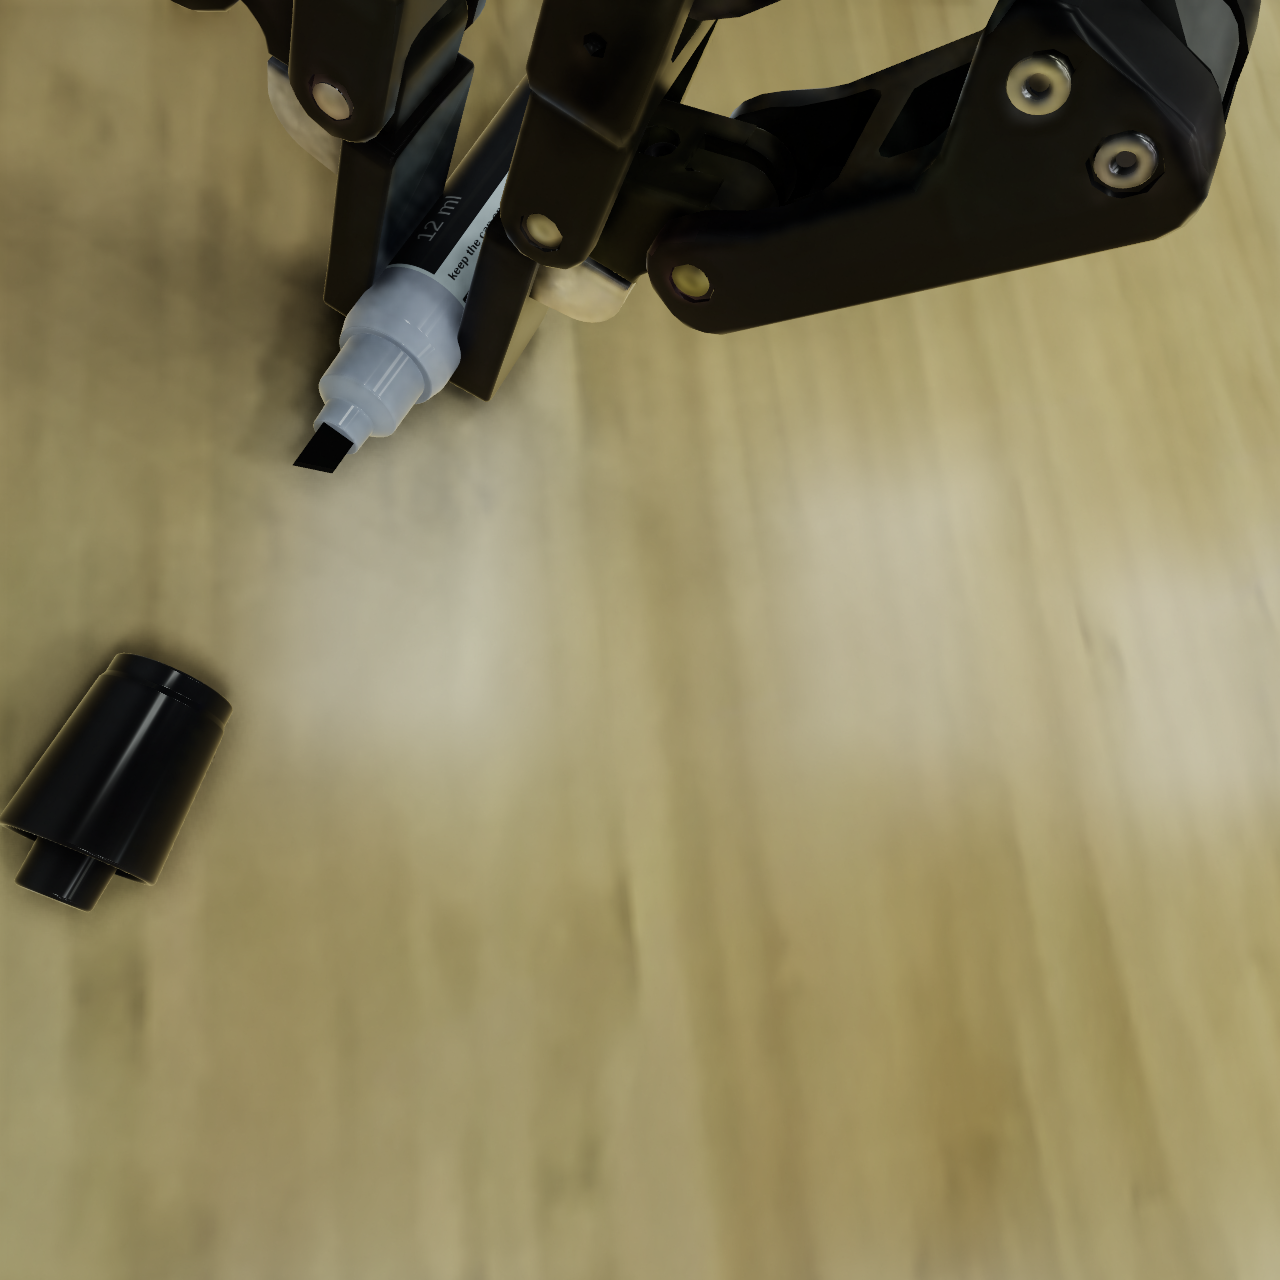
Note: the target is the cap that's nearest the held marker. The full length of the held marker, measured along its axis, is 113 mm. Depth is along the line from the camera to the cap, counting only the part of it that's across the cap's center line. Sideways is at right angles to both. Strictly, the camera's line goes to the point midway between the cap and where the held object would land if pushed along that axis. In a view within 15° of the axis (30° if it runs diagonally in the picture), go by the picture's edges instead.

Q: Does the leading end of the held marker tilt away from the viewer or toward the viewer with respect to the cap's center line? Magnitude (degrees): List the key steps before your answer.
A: Leading end at (303, 469)
50 mm back along its center line: (474, 231)
If it were straight, that would be at (452, 210)
The difference has a component of 4.3 px away from the viewer
At about 4.14 px/mm, that's 4.3 / 4.14 = 1.0 mm
Its rear end leans asin(1.0 / 50) = 1° that way, so its leading end points toward the viewer
So: 1° toward
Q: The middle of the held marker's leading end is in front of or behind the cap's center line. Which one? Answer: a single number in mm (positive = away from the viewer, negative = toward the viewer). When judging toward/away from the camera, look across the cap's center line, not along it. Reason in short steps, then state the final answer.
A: Leading end at (303, 469), cap at (175, 682)
Gap along the axis ≈ 32.6 mm
Pushed straight in, it lands at (182, 681)
Its miss has a component of 4.2 px toward the viewer
Scale that way ≈ 1.7 px/mm
Offset = 4.2 / 1.7 = 2.5 mm
So: -2.5
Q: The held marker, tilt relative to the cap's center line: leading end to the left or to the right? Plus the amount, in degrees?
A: 5° left
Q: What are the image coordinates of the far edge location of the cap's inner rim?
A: (170, 691)
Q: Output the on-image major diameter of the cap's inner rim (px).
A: 111
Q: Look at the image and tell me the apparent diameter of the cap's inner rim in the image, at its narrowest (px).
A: 22
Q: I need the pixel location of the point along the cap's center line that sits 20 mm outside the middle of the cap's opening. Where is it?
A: (252, 550)
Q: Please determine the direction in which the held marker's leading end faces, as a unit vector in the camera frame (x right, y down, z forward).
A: [-0.39, 0.81, -0.44]
